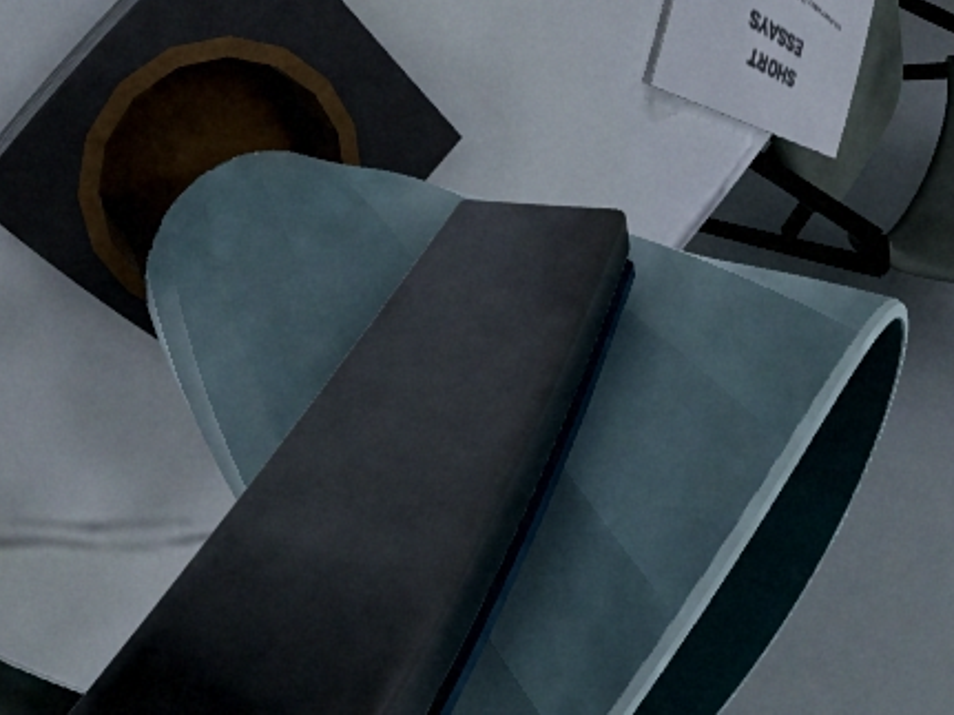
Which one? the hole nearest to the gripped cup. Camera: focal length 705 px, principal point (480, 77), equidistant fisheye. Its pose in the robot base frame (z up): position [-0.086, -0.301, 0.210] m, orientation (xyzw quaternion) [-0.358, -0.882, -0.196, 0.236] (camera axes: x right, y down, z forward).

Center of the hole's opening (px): (226, 186)
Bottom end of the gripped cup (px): (262, 270)
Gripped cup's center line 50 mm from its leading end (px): (388, 370)
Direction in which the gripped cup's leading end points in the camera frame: [-0.69, -0.16, 0.71]
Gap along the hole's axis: 30.1 mm
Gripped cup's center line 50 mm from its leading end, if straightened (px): (348, 383)
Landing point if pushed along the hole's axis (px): (229, 224)
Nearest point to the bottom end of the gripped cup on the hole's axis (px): (258, 227)

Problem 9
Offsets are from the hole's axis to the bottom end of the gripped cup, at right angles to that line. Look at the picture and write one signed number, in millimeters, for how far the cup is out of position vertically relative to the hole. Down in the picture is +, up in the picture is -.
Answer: +11.0 mm

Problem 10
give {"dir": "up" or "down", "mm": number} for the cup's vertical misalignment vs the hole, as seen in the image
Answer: {"dir": "down", "mm": 11.0}

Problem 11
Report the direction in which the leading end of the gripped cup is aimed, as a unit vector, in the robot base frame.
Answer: [0.12, -0.11, -0.99]

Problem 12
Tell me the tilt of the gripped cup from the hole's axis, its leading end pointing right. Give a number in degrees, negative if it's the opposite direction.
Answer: -10

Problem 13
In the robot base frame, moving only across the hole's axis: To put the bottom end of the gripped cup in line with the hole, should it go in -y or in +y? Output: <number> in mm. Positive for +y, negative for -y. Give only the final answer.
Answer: -8.1

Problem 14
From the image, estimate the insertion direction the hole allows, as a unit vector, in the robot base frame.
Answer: [0.00, 0.00, -1.00]

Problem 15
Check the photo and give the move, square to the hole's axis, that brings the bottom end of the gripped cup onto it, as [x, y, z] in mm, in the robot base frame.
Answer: [-7.4, -8.1, 0.0]
